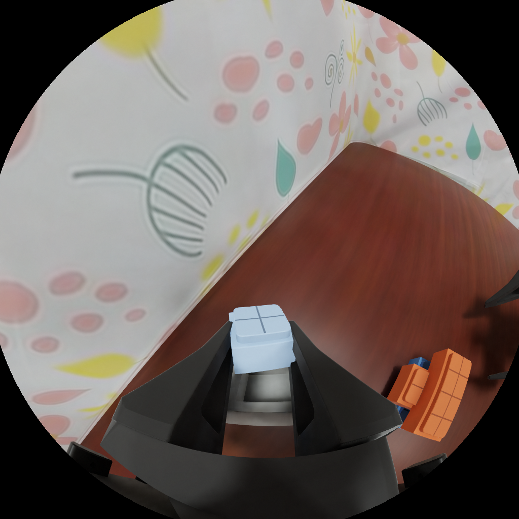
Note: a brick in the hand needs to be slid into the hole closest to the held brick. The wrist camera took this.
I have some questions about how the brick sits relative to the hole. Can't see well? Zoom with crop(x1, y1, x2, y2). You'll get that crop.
crop(210, 320, 350, 460)
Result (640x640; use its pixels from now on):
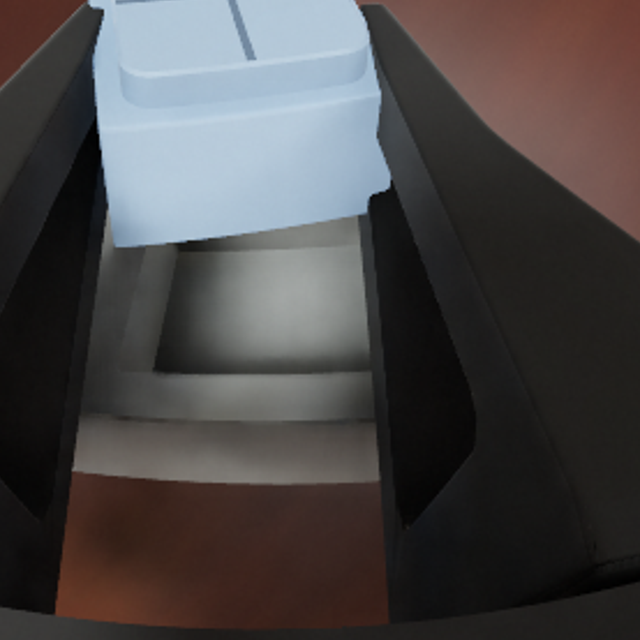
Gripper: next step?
Tilt the brick's back end 10° to the left, pivoting on its leading end. Turn it 17° clockwise, as seen from its back end. Shift the brick 2 mm to the left and 7 mm nearer to the camera. Then guide it straight in.
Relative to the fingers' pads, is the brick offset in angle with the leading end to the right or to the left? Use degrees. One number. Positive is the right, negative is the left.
0
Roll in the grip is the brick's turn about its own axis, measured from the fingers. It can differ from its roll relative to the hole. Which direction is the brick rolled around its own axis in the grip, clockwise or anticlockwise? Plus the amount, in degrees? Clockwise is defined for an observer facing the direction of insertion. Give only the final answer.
anticlockwise, 12°
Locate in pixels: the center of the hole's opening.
[254, 277]
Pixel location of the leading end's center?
[229, 143]
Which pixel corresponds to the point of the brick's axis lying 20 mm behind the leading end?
[229, 20]
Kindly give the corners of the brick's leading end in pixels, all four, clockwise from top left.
[98, 79], [318, 55], [387, 209], [114, 249]
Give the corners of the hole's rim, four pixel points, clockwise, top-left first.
[158, 196], [373, 185], [376, 370], [115, 370]
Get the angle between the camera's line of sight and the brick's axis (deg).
46°
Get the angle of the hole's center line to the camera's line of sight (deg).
37°
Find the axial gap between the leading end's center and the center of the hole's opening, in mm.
21 mm
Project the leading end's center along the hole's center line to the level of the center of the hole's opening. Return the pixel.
[255, 240]
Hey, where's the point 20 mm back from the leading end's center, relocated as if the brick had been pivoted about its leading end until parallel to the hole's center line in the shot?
[199, 22]
